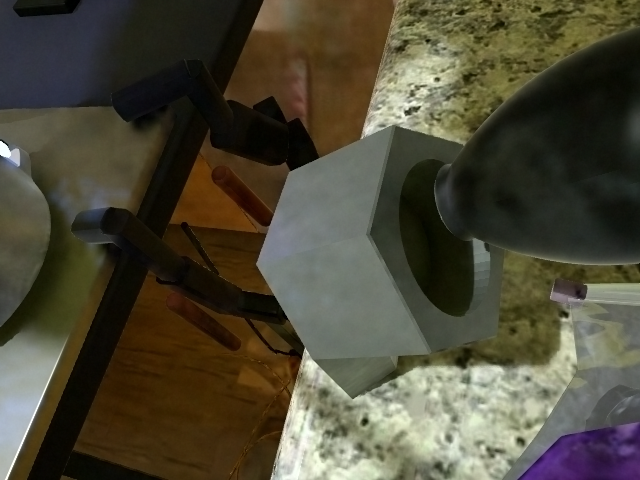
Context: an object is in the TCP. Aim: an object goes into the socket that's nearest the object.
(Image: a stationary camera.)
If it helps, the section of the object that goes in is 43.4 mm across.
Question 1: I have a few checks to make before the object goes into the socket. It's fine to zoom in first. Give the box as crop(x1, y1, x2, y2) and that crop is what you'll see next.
crop(280, 40, 640, 400)
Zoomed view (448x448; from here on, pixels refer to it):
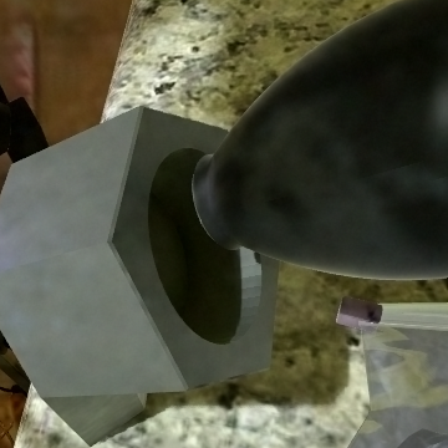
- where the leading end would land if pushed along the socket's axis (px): (214, 204)
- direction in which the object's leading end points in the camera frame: [-0.68, 0.21, 0.71]
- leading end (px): (218, 203)
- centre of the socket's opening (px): (210, 244)
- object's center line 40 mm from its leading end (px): (390, 150)
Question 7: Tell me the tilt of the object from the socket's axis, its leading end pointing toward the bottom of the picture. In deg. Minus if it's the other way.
1
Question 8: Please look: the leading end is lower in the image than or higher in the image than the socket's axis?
higher
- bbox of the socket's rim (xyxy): [148, 148, 261, 344]
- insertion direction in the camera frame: [-0.68, 0.20, 0.70]
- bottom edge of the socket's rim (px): (236, 341)
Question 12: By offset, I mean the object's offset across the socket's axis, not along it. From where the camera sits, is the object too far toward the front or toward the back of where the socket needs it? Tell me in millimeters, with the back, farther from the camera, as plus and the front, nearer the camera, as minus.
+6.6 mm
